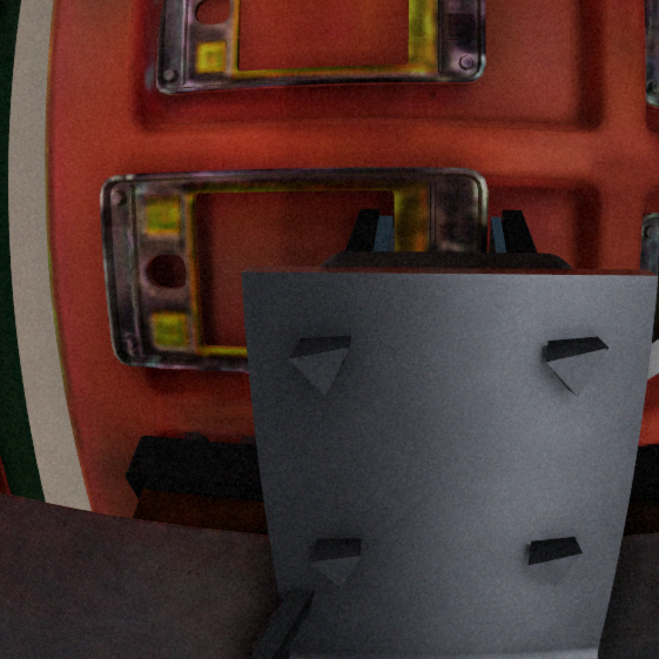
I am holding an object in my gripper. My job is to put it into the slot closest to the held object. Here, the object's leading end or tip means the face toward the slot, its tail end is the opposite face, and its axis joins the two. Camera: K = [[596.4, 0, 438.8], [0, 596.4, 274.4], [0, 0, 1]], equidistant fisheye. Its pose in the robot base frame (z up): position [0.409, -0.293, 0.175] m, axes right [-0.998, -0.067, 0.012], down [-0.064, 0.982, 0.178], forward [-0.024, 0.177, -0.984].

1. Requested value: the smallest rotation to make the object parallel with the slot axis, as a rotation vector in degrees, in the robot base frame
[0, 0, 0]

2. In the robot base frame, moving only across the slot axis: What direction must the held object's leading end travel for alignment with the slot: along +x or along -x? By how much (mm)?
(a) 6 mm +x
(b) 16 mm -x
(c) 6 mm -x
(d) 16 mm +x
b

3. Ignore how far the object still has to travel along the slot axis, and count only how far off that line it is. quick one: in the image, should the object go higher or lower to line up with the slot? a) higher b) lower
b

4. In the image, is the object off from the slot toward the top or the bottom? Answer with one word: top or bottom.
top

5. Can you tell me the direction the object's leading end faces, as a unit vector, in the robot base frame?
[-0.01, 0.00, -1.00]

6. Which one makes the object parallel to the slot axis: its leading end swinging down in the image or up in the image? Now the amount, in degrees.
0°
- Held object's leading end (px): (284, 271)
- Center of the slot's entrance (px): (356, 295)
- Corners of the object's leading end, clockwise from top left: (107, 175), (486, 168), (482, 371), (121, 360)
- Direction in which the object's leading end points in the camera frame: [0.00, -0.18, 0.98]

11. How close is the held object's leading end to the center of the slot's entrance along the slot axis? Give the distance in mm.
Unclear from nearly end-on: probably 10 to 27 mm. A side view would settle it.
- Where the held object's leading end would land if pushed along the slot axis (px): (297, 261)
